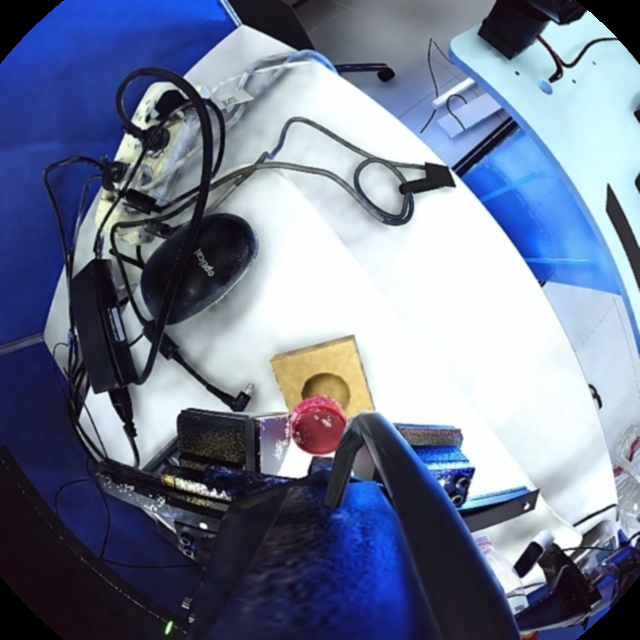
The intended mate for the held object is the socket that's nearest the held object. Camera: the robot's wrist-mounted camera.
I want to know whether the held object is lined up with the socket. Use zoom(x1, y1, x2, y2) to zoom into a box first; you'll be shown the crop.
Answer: zoom(240, 340, 370, 470)
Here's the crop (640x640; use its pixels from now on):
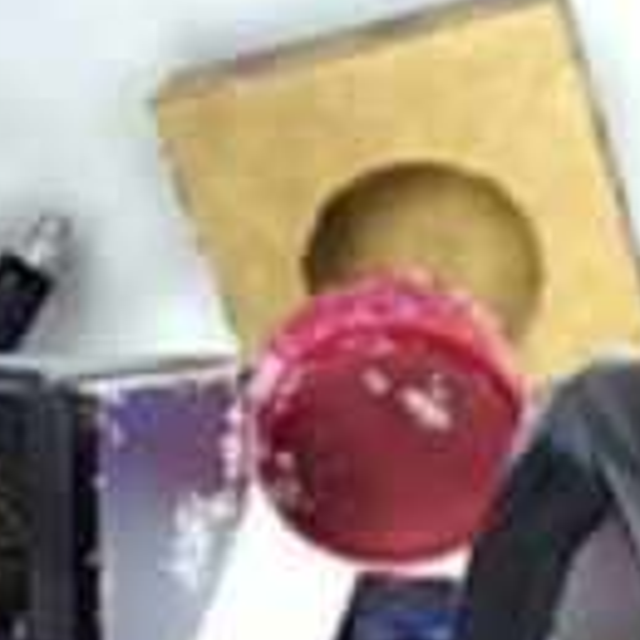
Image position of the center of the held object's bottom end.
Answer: (385, 387)
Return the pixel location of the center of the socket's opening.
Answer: (423, 272)
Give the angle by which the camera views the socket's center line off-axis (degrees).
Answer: 28°
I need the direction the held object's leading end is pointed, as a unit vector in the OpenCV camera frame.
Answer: [0.00, -0.04, 1.00]
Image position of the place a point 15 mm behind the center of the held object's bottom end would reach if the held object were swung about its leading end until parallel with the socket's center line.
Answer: (365, 454)
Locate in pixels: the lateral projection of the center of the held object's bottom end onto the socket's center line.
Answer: (389, 386)
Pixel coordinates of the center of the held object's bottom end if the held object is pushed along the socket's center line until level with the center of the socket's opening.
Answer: (420, 274)
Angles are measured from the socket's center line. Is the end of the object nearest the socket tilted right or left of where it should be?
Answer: left
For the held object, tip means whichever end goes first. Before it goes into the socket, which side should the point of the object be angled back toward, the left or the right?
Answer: It should be angled back toward the right.
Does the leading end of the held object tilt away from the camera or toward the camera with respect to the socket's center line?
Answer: Away
